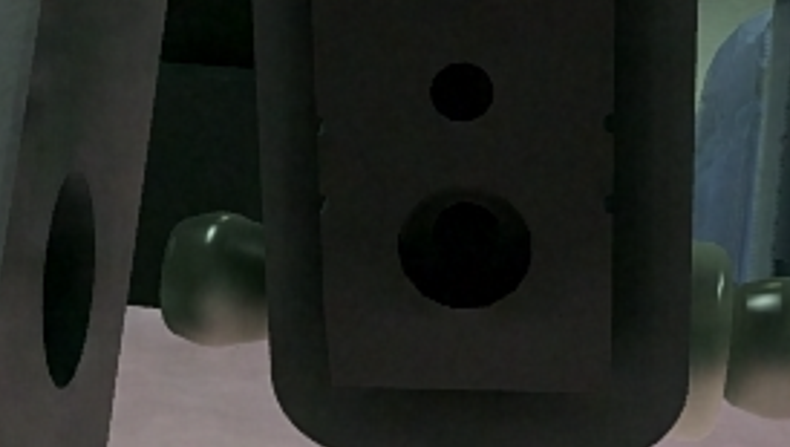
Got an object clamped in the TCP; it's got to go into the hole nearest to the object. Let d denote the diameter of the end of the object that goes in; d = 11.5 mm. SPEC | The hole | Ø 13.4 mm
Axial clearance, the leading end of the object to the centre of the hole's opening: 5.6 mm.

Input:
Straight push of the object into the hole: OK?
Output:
No. Move the object 1.8 mm nearer to the camera. Then guide it straight in.
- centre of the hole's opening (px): [70, 278]
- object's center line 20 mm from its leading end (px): [503, 309]
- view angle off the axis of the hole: 77 deg
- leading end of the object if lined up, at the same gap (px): [161, 285]
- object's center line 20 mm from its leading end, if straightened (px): [504, 299]
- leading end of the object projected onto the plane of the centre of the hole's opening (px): [77, 268]
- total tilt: 2 deg
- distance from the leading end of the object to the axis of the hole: 1.9 mm
